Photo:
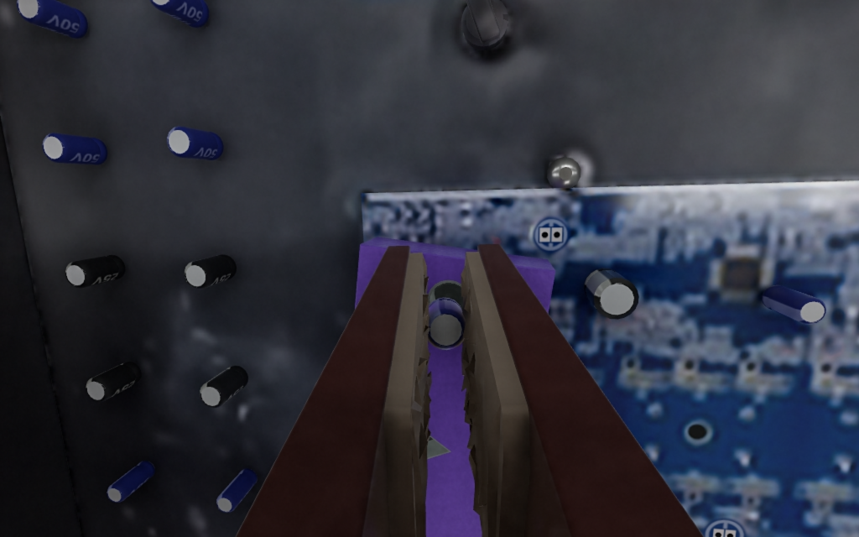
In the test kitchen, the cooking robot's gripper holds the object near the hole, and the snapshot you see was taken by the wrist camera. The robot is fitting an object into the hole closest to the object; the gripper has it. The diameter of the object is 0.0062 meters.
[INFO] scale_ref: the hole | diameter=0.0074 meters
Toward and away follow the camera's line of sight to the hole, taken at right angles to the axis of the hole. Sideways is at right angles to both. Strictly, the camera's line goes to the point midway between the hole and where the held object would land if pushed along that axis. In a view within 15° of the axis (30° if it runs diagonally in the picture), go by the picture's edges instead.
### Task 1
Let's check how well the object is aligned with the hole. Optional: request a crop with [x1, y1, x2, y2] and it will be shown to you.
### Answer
[400, 260, 510, 370]
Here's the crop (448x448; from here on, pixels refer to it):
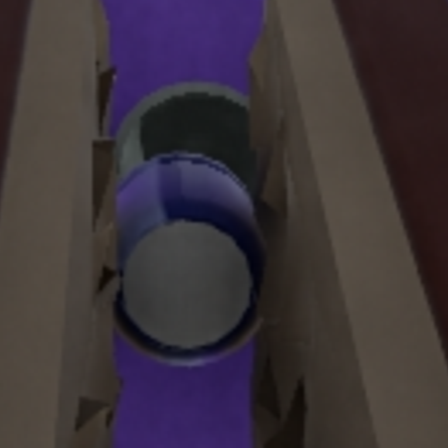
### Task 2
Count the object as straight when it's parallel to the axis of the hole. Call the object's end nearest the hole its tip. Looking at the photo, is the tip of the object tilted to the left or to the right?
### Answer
To the left.
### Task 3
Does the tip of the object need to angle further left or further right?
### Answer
Further right
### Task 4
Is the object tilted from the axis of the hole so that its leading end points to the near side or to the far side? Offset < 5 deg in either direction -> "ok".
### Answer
Far side
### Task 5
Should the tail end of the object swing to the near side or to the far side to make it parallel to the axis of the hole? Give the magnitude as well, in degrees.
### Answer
8 deg to the far side
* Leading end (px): (180, 224)
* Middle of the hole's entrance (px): (199, 170)
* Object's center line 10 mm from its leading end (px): (186, 279)
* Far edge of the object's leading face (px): (153, 293)
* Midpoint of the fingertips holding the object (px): (181, 224)
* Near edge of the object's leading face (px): (207, 155)
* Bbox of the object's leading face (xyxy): [105, 150, 255, 298]
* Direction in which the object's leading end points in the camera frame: [0.01, -0.09, 1.00]
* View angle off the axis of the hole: 16 deg
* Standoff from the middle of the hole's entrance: 8.7 mm
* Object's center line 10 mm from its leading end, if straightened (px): (148, 303)
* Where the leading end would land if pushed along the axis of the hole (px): (202, 171)
